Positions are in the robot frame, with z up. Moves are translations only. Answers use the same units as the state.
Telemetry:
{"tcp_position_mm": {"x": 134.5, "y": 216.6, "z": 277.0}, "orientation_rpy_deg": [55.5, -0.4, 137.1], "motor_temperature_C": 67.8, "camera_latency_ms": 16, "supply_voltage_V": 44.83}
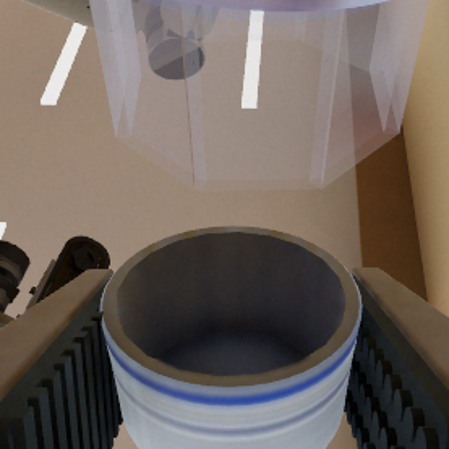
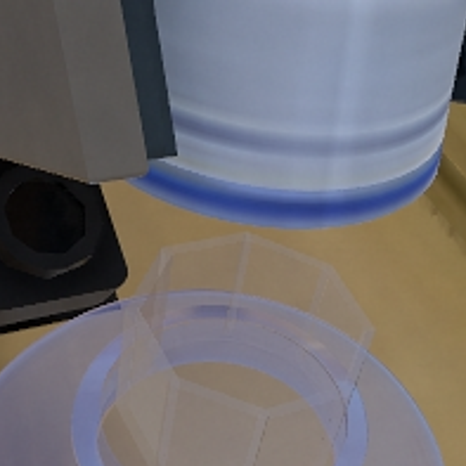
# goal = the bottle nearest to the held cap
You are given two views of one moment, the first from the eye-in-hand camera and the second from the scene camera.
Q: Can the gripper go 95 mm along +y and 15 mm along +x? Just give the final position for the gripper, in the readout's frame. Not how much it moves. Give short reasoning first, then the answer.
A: Now at {"x": 134.5, "y": 216.6, "z": 277.0}
Move by {"x": 15.0, "y": 95.0, "z": 0.0}
x: 134.5 + 15.0 = 149.5
y: 216.6 + 95.0 = 311.6
z: 277.0 + 0.0 = 277.0
So: {"x": 149.5, "y": 311.6, "z": 277.0}
